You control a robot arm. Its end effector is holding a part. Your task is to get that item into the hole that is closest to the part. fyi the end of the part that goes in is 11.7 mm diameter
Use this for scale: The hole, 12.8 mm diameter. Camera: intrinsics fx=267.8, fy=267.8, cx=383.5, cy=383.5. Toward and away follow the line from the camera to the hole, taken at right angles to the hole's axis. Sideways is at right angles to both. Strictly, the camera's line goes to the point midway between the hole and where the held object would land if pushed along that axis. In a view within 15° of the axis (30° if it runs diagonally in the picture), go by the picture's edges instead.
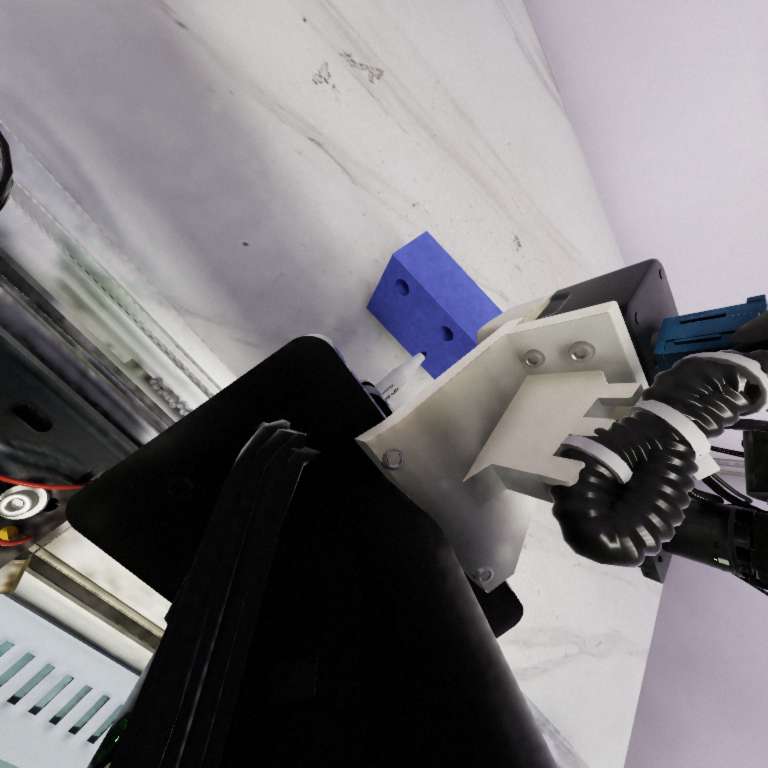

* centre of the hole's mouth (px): [445, 333]
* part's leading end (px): [426, 351]
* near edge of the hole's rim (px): [449, 329]
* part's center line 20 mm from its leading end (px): [406, 369]
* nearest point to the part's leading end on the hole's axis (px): [428, 350]
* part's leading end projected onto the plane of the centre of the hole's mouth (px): [443, 334]
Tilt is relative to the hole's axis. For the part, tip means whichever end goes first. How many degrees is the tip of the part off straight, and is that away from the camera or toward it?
7°, toward the camera
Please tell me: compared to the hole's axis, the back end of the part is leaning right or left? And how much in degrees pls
3° left
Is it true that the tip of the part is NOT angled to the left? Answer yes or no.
yes
